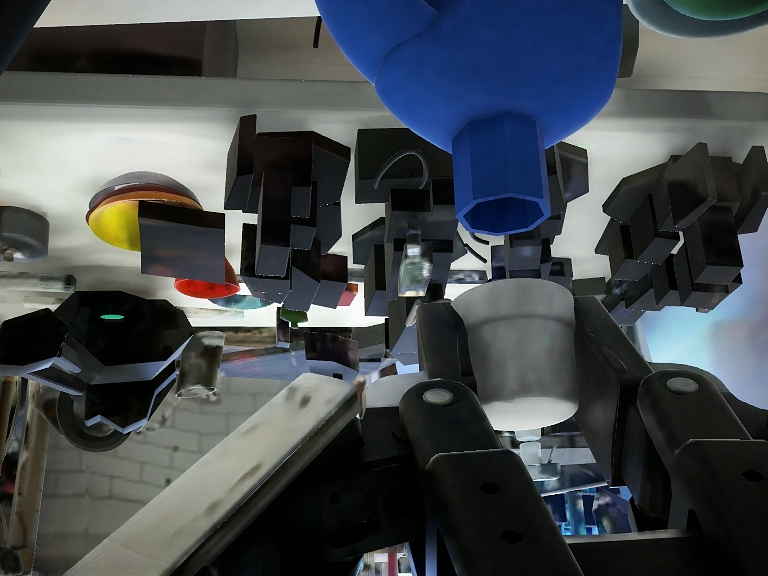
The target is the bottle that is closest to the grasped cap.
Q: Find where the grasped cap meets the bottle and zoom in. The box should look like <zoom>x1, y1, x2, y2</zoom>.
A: <zoom>340, 200, 680, 540</zoom>
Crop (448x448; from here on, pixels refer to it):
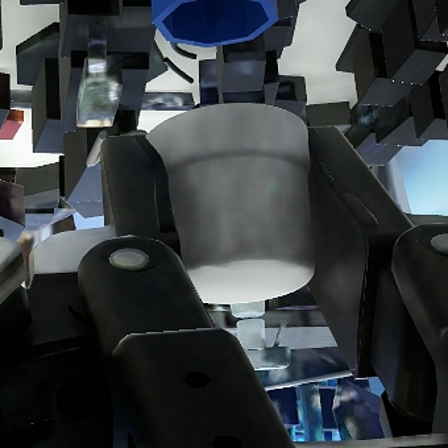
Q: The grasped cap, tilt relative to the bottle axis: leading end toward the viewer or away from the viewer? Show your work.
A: Leading end at (223, 140)
20 mm back along its center line: (238, 263)
If it were straight, that would be at (233, 267)
The difference has a component of 2.9 px toward the viewer
At about 1.63 px/mm, that's 2.9 / 1.63 = 1.8 mm
Its tail end leans asin(1.8 / 20) = 5° that way, so its leading end points away from the viewer
Answer: away
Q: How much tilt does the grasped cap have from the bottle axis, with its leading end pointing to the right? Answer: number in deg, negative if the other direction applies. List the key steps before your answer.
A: Leading end at (223, 140)
20 mm back along its center line: (238, 263)
If it were straight, that would be at (233, 267)
The difference has a component of 5.0 px to the right
At about 6.91 px/mm, that's 5.0 / 6.91 = 0.7 mm
Its tail end leans asin(0.7 / 20) = 2° that way, so its leading end points to the left
Answer: -2
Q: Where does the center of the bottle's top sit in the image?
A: (215, 20)
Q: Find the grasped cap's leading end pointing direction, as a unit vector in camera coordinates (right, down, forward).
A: [-0.04, -0.89, 0.46]
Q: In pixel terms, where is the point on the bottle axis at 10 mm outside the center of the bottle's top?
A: (219, 77)
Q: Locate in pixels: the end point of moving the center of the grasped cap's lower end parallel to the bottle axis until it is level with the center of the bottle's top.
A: (214, 20)
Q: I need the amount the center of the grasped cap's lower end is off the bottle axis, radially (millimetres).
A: 0.2 mm
